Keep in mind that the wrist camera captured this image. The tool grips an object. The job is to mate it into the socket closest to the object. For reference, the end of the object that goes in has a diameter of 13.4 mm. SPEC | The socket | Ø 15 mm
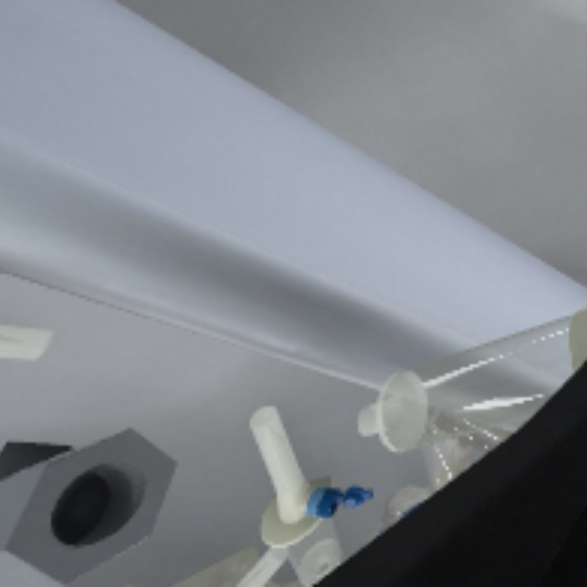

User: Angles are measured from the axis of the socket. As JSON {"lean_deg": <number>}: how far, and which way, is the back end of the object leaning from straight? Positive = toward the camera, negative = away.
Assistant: {"lean_deg": -14}
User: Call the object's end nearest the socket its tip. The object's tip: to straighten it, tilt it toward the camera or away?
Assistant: Away, by 14°.
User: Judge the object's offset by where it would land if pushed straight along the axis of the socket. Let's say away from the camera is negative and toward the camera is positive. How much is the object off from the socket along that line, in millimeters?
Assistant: -6.4 mm
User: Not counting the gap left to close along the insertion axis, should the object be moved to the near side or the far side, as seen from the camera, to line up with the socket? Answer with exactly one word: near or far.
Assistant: near
